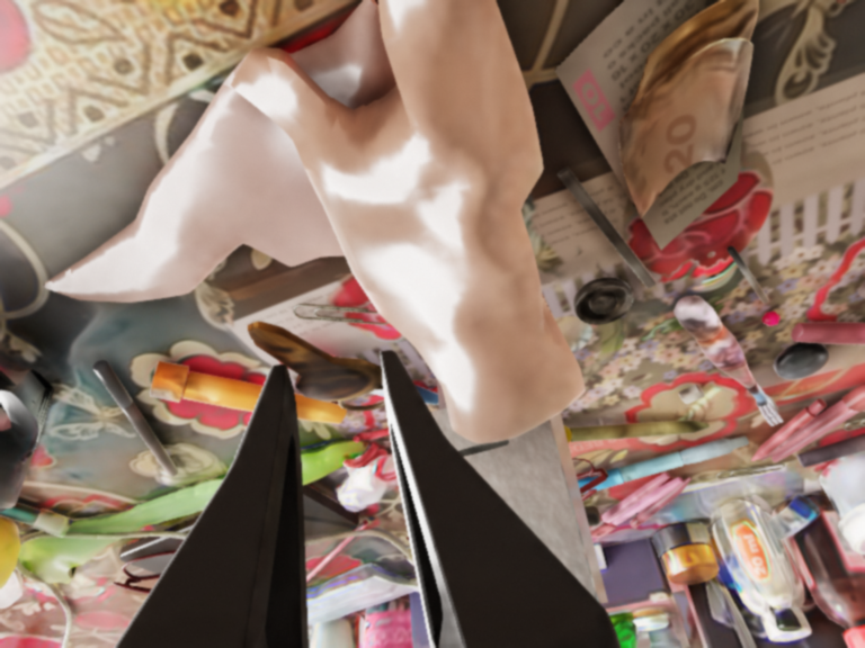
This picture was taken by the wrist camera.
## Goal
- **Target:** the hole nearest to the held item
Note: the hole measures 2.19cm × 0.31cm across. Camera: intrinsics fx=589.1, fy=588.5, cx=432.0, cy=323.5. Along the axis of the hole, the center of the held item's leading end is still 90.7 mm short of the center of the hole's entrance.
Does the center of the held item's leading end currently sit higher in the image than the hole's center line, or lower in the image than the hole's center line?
lower
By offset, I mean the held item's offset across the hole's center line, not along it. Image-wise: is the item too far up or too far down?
Too far down
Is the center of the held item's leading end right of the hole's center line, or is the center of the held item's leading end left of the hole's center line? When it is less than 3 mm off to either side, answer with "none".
none
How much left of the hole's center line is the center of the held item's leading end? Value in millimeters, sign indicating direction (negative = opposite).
2.1
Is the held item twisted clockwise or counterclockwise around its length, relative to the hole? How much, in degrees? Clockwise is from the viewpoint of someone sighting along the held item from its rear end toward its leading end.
counterclockwise, 1°
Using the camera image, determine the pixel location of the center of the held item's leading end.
[381, 405]
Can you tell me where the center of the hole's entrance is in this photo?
[483, 447]
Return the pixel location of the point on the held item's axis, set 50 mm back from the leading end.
[269, 336]
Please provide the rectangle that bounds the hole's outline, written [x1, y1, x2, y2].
[457, 438, 509, 456]
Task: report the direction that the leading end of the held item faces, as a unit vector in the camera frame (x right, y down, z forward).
[0.37, 0.39, 0.85]
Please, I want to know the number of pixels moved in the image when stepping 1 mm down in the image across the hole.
2.5
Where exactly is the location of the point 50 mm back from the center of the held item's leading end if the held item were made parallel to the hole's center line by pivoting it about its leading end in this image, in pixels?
[271, 336]
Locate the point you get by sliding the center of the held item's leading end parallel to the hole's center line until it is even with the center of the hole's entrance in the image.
[478, 468]
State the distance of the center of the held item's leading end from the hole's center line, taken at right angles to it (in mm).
8.3 mm
